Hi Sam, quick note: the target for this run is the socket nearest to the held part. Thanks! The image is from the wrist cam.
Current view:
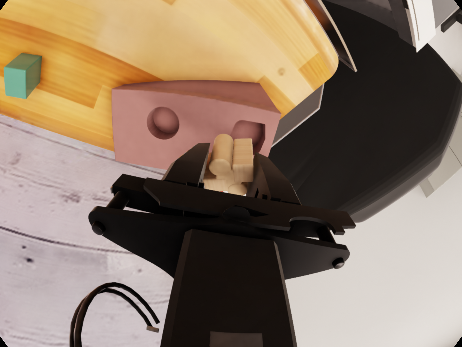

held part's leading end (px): [230, 151]
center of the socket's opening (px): [247, 137]
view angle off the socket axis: 22.4°
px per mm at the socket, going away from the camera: 1.1
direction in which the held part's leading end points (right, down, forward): [0.06, -0.67, 0.74]
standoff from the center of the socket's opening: 31 mm
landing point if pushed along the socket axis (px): [230, 134]
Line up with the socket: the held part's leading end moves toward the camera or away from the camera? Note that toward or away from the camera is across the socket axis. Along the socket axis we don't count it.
away
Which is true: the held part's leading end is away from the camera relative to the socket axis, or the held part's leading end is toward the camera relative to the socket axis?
toward
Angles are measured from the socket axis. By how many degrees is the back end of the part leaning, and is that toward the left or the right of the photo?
4.0°, toward the left.
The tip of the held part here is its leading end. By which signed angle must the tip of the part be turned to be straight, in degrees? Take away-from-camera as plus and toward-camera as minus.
+9.6°
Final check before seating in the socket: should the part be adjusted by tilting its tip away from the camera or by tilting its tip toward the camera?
It should be adjusted by tilting its tip 9.6° away from the camera.
